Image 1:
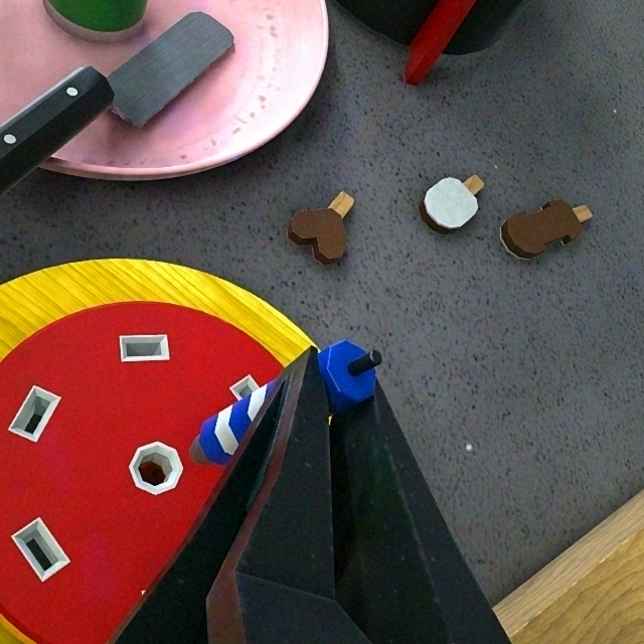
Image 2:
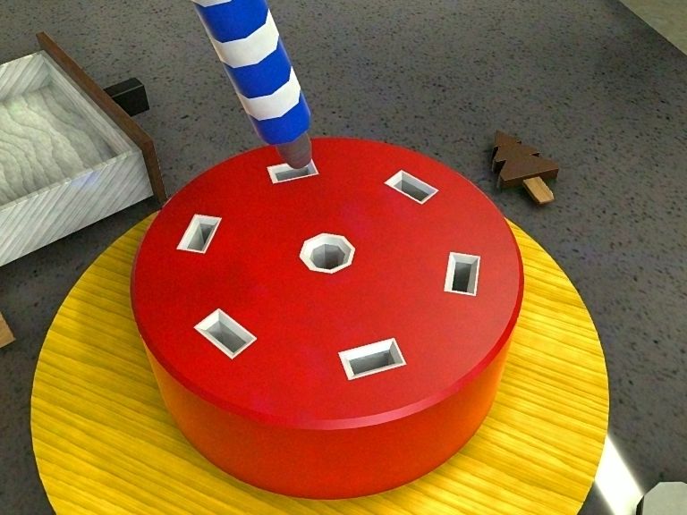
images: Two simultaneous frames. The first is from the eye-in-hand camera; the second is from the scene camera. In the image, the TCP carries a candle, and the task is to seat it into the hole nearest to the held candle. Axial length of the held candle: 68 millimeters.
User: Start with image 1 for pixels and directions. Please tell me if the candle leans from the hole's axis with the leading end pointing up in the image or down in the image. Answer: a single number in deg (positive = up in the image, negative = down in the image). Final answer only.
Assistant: -3
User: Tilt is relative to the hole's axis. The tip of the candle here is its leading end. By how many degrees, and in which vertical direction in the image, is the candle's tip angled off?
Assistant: 3° down
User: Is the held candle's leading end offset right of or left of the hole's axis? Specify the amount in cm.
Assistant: right, 0.54 cm
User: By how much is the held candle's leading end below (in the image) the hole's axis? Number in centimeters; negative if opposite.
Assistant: 0.28
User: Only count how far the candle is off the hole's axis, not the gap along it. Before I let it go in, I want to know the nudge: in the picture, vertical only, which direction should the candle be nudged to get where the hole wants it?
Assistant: Up
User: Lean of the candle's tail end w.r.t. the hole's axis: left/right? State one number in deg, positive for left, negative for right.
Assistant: -16
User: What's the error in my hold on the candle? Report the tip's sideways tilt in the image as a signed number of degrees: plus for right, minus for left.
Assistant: -16°
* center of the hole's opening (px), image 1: (156, 467)
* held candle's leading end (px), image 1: (198, 453)
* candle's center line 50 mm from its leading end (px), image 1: (319, 388)
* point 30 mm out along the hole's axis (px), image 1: (178, 439)
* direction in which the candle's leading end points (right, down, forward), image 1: [-0.60, 0.39, 0.70]
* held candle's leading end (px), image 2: (300, 160)
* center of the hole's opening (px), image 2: (327, 252)
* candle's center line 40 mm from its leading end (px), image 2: (236, 17)
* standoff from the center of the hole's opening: 2.95 cm
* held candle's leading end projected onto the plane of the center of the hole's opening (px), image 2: (306, 247)
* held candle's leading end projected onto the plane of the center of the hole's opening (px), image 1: (175, 479)
